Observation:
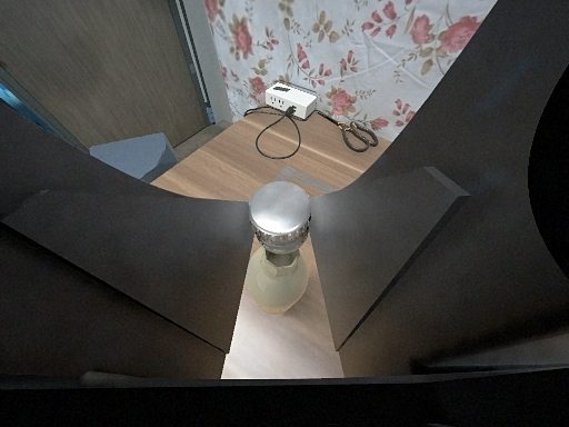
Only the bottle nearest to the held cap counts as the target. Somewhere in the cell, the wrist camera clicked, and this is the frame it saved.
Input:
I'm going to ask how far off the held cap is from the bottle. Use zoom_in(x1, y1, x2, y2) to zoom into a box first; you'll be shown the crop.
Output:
zoom_in(210, 180, 330, 300)
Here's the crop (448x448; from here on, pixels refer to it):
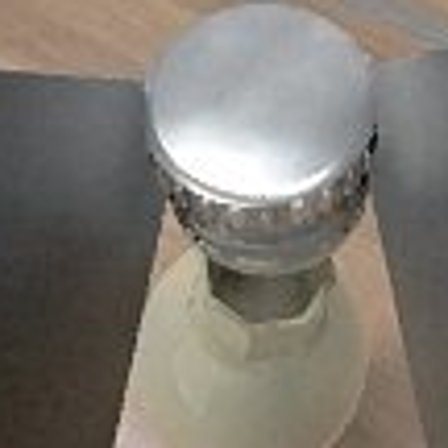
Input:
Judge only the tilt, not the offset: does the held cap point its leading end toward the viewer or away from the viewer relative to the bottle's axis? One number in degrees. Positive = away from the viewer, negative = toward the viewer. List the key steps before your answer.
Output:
Leading end at (270, 183)
20 mm back along its center line: (262, 125)
If it were straight, that would be at (278, 120)
The difference has a component of 5.7 px toward the viewer
At about 5.81 px/mm, that's 5.7 / 5.81 = 1.0 mm
Its upper end leans asin(1.0 / 20) = 3° that way, so its leading end points away from the viewer
So: +3
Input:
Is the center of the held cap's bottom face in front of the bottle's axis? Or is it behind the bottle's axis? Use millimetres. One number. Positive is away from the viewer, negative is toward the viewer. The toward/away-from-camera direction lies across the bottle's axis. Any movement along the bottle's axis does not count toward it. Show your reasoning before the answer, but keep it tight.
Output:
Leading end at (270, 183), bottle at (266, 262)
Gap along the axis ≈ 23.0 mm
Pushed straight on, it lands at (263, 235)
Its miss has a component of 26.4 px away from the viewer
Scale that way ≈ 4.77 px/mm
Offset = 26.4 / 4.77 = 5.5 mm
So: +5.5
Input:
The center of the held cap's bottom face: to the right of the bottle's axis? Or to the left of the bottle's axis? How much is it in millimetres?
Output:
Left, 1.3 mm
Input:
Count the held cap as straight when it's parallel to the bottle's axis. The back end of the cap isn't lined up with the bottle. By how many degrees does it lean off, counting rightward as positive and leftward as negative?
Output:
-6°
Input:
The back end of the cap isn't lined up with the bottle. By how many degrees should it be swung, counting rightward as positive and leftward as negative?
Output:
+6°
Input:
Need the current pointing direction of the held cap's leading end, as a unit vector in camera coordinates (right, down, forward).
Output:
[0.05, 0.50, 0.87]
